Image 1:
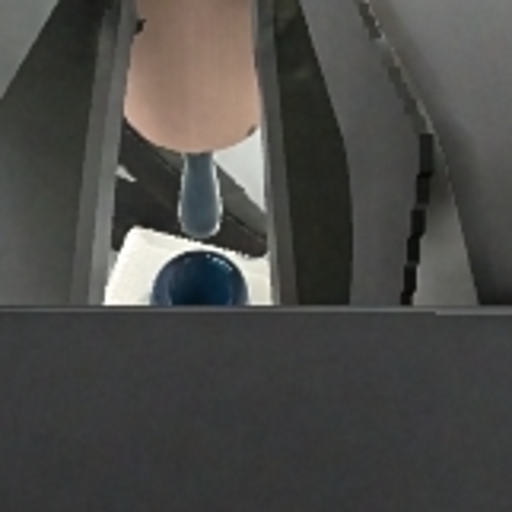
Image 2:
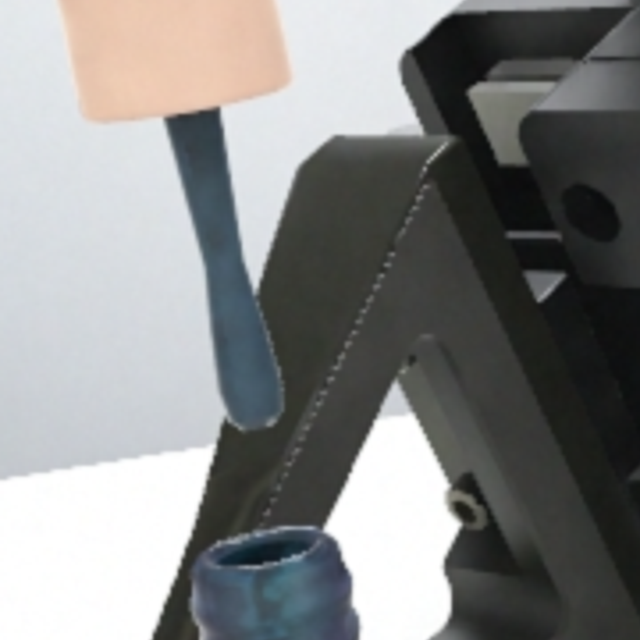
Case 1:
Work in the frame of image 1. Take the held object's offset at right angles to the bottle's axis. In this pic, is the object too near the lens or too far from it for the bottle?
Too far
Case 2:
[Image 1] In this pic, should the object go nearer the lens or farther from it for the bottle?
Nearer
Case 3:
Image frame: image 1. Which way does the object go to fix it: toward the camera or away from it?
Toward the camera, 1.7 mm.
